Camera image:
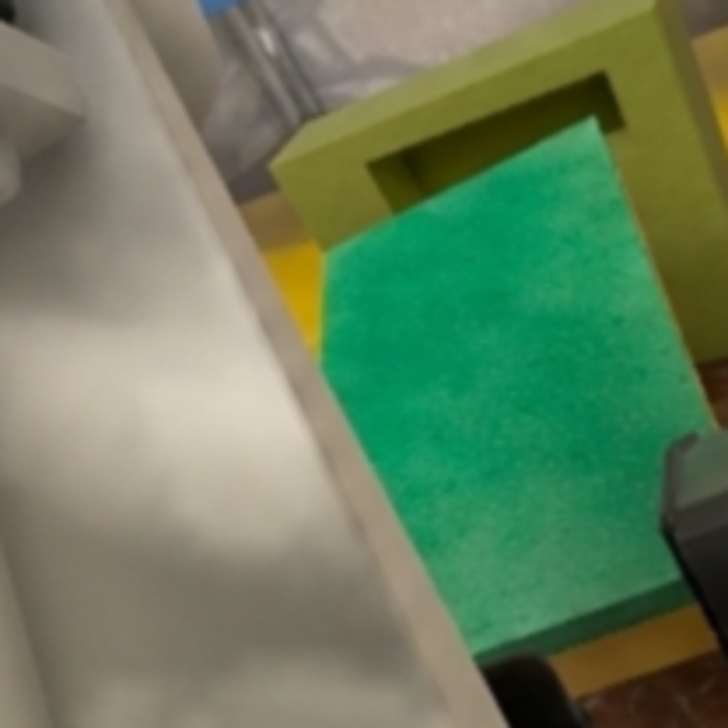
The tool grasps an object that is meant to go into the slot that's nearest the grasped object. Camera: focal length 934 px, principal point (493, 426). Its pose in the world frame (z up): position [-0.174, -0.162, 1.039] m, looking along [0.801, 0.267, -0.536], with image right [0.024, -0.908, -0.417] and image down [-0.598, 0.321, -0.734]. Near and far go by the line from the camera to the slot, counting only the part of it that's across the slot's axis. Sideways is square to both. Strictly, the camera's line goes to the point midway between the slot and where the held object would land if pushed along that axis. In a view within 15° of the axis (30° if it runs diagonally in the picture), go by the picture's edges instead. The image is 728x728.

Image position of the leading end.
(474, 221)

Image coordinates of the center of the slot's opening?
(495, 158)

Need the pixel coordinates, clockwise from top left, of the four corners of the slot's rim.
(363, 163), (604, 68), (638, 153), (404, 234)

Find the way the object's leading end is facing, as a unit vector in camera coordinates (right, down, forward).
[-0.11, -0.71, 0.70]

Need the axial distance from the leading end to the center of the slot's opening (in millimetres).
33 mm

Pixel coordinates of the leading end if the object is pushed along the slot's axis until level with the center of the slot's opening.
(505, 157)

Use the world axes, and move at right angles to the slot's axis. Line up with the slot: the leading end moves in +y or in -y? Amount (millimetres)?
+y, 3 mm

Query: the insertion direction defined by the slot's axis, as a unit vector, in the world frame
[0.98, -0.22, 0.00]

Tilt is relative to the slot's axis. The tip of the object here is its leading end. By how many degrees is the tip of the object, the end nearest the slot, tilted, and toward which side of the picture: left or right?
19° to the left

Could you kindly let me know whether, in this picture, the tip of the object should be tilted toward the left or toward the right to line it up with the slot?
The tip should be tilted toward the right.

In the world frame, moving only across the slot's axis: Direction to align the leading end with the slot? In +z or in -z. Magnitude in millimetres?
+z, 1 mm
